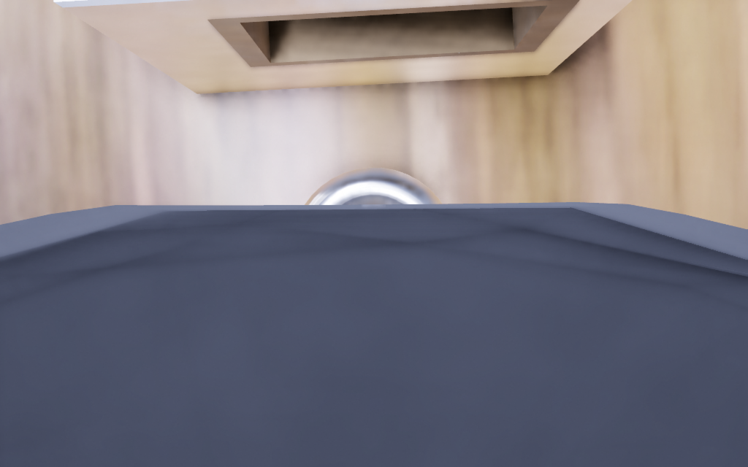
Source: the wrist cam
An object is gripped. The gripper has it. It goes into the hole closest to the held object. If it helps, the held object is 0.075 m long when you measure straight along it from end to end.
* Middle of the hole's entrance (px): [392, 37]
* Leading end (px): [369, 167]
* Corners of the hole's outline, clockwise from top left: [239, 22], [547, 5], [514, 49], [270, 62]
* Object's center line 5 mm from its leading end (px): [370, 192]
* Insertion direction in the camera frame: [-0.05, -1.00, -0.02]
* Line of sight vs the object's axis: 85 deg
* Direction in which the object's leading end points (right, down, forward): [-0.05, -1.00, -0.01]
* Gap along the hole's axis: 18.9 mm
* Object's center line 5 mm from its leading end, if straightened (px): [370, 192]
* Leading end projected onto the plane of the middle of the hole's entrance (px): [364, 72]
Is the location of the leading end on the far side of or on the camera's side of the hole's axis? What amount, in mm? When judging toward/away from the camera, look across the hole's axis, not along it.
26.1 mm to the far side
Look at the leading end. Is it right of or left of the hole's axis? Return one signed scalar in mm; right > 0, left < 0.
-5.3
